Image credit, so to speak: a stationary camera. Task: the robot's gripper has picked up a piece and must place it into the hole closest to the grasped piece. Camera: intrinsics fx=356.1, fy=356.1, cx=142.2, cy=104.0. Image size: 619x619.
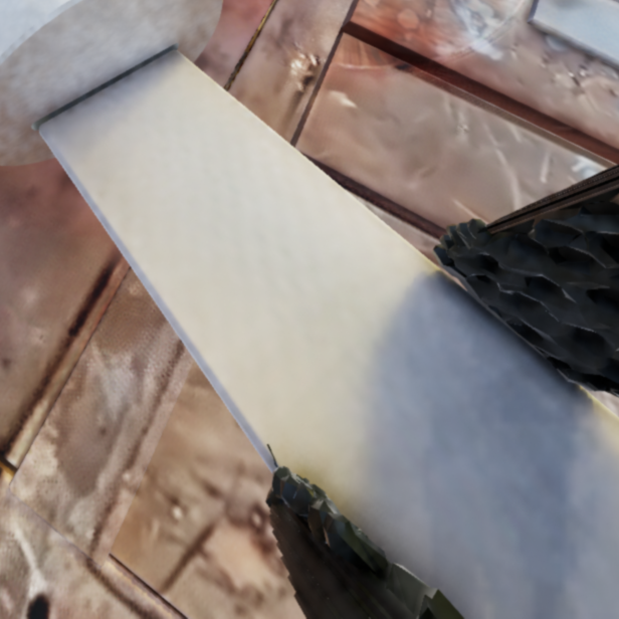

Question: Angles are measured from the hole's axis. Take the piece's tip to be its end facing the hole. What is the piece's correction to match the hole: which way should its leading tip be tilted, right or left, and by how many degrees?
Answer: Right, 7 degrees
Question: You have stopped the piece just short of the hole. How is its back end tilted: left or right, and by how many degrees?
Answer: Right, 7°
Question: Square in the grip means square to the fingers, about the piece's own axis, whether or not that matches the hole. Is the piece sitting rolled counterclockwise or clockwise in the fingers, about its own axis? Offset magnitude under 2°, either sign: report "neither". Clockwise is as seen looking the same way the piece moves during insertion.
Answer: neither
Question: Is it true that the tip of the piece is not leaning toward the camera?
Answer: Yes
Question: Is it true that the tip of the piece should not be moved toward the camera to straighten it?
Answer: No
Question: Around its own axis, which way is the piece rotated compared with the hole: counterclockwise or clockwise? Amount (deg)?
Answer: Clockwise, 5°
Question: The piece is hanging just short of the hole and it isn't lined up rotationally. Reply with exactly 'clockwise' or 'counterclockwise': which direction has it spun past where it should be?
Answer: clockwise
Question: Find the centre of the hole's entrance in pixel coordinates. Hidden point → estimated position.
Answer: [109, 85]
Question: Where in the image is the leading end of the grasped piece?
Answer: [112, 87]
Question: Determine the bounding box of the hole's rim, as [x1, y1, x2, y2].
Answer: [29, 41, 179, 132]
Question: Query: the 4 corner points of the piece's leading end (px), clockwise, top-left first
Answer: [36, 125], [175, 47], [175, 56], [40, 134]
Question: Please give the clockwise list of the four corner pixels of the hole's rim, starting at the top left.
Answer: [29, 124], [179, 41], [177, 51], [34, 132]
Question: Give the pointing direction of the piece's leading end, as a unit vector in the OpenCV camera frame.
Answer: [-0.60, -0.62, 0.51]
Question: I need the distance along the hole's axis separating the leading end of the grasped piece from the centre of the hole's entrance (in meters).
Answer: 0.0012 m
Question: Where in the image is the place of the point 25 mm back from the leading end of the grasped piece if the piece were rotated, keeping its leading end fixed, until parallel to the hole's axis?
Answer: [178, 182]
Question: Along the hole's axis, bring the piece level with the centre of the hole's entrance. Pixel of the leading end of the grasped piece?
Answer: [109, 83]
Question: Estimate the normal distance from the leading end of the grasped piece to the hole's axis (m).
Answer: 0.0007 m
